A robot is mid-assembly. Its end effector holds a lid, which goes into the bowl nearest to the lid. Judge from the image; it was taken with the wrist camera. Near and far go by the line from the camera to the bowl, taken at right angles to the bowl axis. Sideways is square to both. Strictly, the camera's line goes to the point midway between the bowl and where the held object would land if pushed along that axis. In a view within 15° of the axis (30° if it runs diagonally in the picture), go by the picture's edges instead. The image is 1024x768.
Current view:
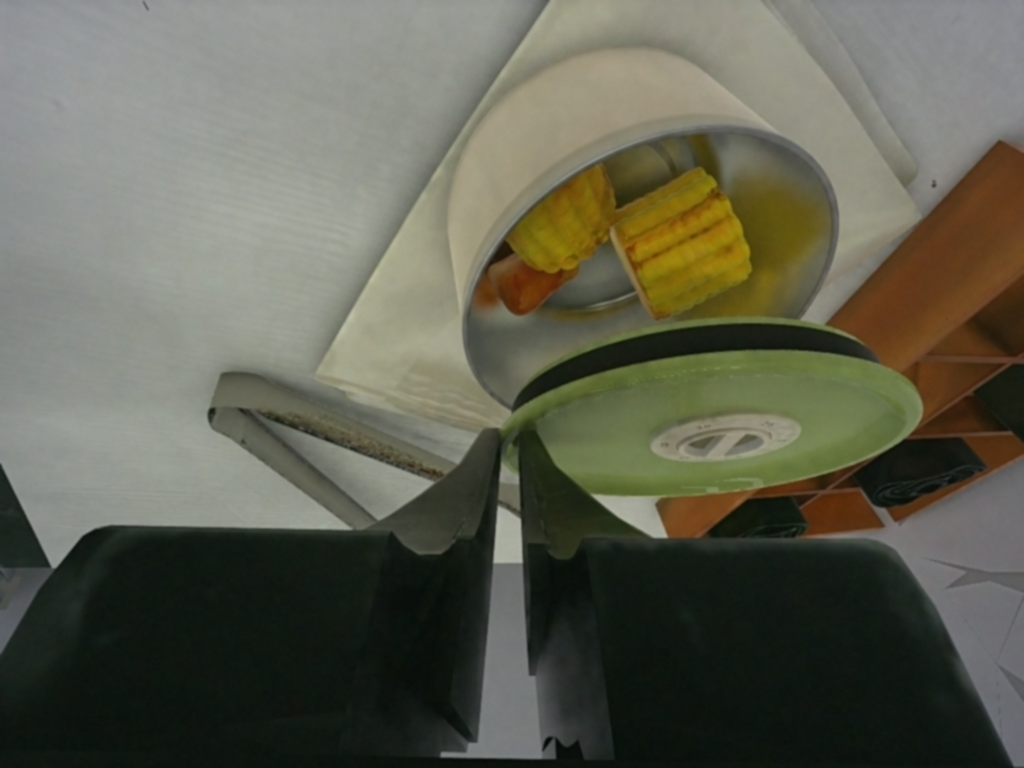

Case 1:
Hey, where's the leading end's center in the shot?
[677, 408]
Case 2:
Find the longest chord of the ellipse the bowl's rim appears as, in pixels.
392 px
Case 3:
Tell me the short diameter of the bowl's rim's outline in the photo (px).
247 px
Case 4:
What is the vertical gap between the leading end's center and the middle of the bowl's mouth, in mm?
20 mm
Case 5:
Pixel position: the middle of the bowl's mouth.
[645, 318]
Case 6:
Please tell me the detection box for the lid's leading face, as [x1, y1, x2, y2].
[513, 315, 874, 456]
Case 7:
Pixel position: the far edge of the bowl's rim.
[684, 399]
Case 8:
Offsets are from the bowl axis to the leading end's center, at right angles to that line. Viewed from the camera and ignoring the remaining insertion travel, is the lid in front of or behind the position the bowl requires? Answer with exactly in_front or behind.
behind
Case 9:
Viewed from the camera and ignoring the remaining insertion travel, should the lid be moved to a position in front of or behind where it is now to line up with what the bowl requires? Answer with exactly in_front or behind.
in_front
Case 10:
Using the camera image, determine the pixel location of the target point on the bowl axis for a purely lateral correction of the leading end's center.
[670, 366]
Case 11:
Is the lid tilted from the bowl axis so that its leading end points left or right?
Right
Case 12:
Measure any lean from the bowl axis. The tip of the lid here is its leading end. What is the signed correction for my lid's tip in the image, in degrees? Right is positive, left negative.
-16°
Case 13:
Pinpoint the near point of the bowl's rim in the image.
[575, 176]
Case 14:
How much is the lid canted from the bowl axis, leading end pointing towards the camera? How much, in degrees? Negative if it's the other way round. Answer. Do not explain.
+6
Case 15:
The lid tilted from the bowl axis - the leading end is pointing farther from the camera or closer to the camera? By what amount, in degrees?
Closer, 6 degrees
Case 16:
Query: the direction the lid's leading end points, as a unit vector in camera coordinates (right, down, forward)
[0.01, -0.90, 0.44]
